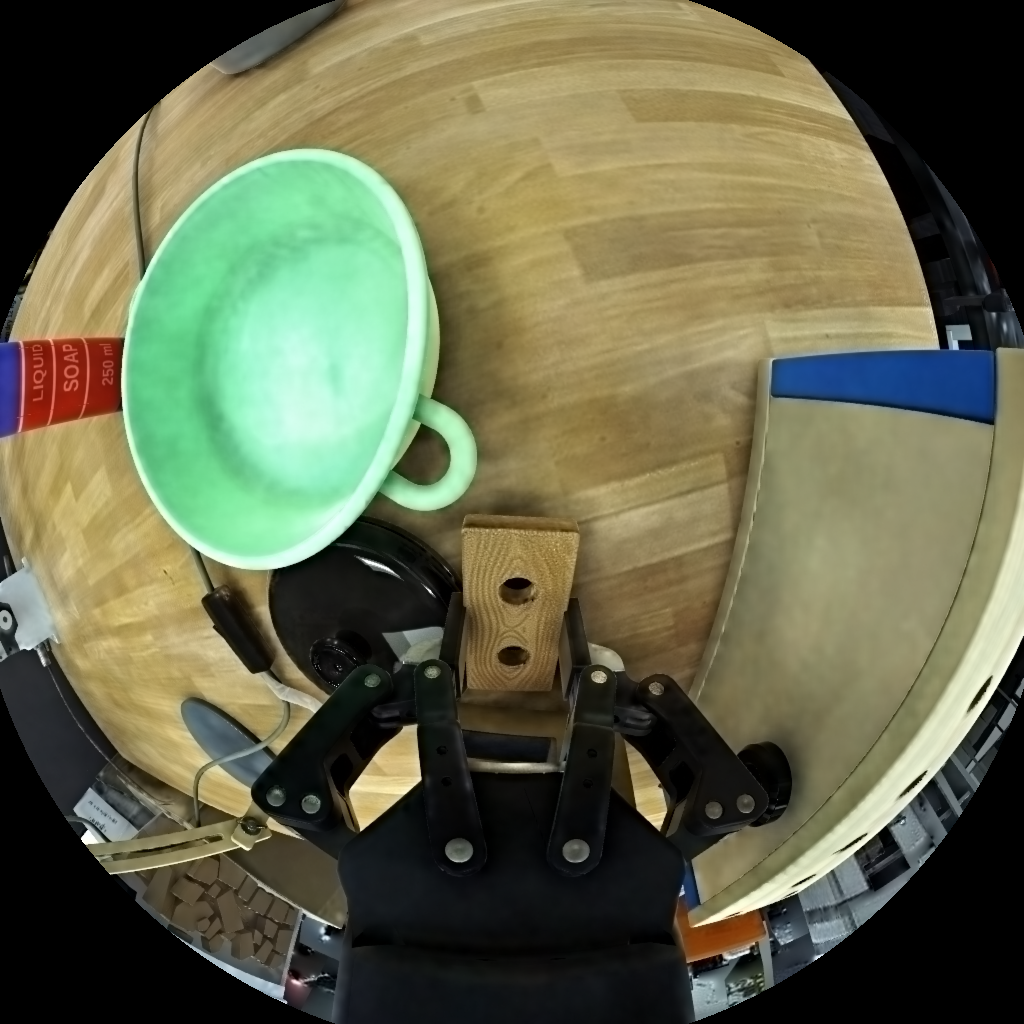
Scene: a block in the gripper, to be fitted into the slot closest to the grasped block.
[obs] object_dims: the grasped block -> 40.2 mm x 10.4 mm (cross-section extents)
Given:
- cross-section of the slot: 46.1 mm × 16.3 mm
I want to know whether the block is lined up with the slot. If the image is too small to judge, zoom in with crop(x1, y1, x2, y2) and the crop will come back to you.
crop(350, 370, 790, 810)
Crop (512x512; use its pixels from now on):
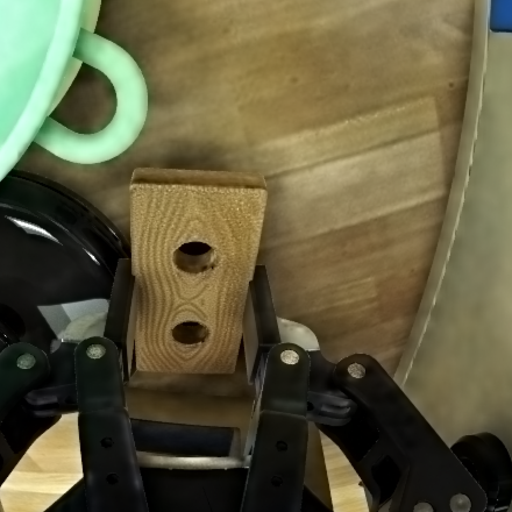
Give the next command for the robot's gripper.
Swing the block's tail end 10 deg away from the camera, pivoting on its leading end. Roll it 5 deg clockwise, as seen from its tail end. Shift the block 18 mm towards the camera. Then push it straight in.
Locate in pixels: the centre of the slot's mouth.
[180, 439]
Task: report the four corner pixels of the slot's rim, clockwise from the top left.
[130, 419], [234, 429], [234, 457], [123, 447]
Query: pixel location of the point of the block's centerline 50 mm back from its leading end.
[192, 277]
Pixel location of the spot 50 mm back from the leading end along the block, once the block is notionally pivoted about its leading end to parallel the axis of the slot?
[191, 263]
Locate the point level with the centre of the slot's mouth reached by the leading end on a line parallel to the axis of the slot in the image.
[182, 410]
